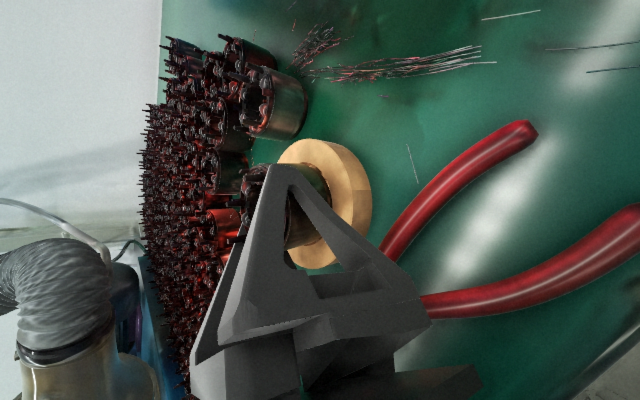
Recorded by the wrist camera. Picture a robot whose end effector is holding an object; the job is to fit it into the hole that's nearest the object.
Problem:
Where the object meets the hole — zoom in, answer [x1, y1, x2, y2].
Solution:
[230, 110, 400, 280]
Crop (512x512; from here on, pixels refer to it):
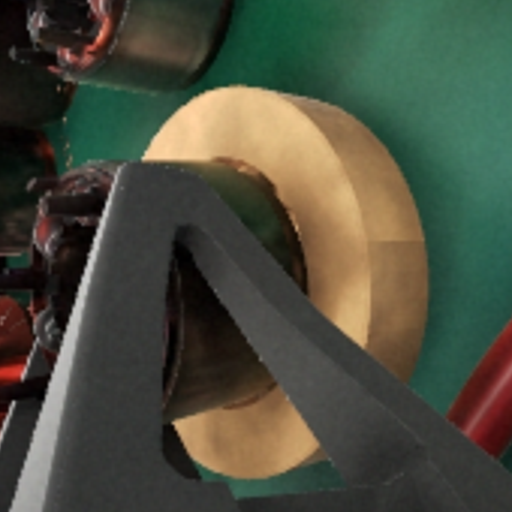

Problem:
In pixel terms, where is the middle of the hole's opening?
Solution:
x=217, y=283

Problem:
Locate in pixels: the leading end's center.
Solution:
x=229, y=280

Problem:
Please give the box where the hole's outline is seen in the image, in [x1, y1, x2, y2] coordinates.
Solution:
[147, 157, 306, 409]

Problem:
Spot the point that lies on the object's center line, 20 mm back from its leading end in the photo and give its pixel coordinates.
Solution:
x=147, y=291

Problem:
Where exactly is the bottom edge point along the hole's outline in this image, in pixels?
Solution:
x=223, y=408

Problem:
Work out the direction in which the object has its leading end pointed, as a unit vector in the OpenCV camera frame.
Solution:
[0.73, -0.10, 0.68]

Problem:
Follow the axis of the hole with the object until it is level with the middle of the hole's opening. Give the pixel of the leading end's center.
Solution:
x=239, y=280

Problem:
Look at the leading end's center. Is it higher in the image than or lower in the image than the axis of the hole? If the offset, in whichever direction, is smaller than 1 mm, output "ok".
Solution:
ok

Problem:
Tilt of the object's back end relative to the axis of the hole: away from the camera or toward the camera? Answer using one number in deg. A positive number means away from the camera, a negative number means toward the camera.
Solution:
+1

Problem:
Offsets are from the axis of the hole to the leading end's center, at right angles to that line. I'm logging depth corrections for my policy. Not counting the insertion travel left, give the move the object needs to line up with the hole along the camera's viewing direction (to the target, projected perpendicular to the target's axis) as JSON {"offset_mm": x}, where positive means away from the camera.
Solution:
{"offset_mm": 7}

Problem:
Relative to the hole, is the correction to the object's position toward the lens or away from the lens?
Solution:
Away from the lens

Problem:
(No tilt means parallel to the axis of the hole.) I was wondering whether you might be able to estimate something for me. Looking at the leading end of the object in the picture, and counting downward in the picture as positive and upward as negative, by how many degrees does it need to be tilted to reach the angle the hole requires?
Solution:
+4°

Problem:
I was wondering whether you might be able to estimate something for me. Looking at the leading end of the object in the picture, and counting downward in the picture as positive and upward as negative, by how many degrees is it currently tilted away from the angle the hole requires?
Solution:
-4°
